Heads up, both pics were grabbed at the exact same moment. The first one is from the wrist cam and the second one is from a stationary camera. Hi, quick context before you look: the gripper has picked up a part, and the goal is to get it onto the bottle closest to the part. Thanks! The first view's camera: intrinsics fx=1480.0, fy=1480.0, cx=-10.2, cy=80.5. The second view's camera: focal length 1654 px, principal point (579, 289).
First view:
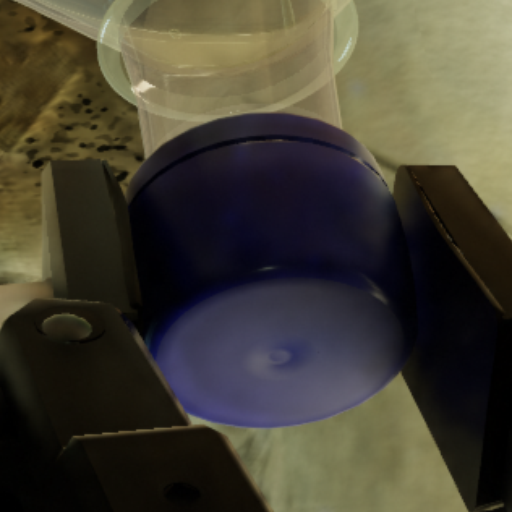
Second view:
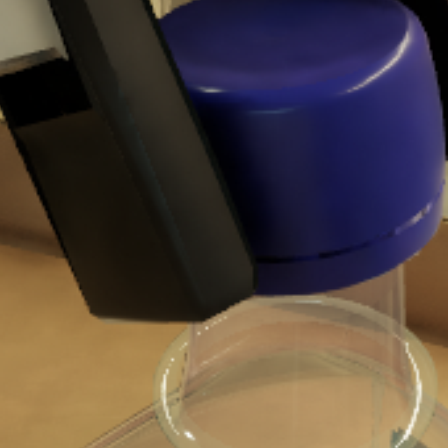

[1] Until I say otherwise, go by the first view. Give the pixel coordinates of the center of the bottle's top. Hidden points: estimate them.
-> (245, 164)

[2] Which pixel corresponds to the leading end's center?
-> (250, 201)

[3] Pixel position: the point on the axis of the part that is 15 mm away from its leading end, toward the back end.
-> (269, 305)

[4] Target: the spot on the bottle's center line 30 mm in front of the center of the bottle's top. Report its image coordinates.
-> (283, 401)

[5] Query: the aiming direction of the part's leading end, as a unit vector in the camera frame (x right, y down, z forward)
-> [0.00, -0.68, 0.73]

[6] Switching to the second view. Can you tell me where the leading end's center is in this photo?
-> (302, 222)

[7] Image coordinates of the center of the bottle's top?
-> (297, 254)

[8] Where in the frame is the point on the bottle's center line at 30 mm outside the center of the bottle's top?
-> (297, 5)

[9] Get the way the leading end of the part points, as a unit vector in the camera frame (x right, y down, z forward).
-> [0.02, 0.84, 0.55]

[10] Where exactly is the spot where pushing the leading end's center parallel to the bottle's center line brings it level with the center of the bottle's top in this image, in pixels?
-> (302, 257)

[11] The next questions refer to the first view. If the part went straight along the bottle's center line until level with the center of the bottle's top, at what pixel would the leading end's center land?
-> (245, 167)

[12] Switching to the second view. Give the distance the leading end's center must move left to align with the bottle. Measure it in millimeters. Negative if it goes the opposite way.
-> +0.5

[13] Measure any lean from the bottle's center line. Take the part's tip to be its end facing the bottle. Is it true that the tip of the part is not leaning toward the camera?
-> No

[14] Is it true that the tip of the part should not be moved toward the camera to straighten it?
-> Yes

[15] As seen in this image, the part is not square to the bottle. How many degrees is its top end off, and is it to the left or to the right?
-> 6 degrees, to the left

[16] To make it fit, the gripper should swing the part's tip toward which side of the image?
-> Left
